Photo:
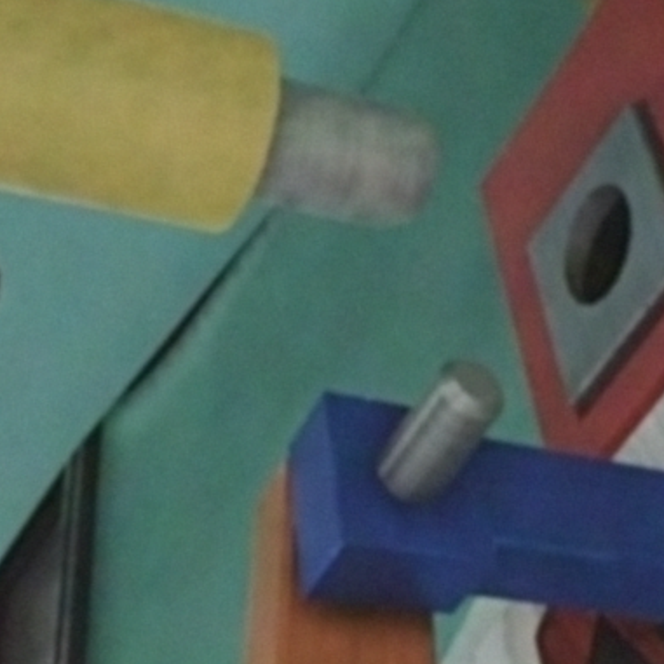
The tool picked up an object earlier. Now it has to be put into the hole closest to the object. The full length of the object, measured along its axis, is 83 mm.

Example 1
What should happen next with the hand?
Shift the object 2.6 mm down in the image and 4.7 mm toward the camera. Then push it straight in.
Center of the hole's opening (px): (597, 244)
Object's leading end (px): (415, 172)
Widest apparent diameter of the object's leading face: 112 px
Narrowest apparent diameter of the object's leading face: 44 px
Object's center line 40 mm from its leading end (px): (65, 90)
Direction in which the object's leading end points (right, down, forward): [0.85, 0.24, 0.46]
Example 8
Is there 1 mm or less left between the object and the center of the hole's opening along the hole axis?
No
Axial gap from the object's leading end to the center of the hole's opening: 22.8 mm
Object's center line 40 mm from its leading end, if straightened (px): (68, 78)
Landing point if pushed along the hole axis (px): (583, 217)
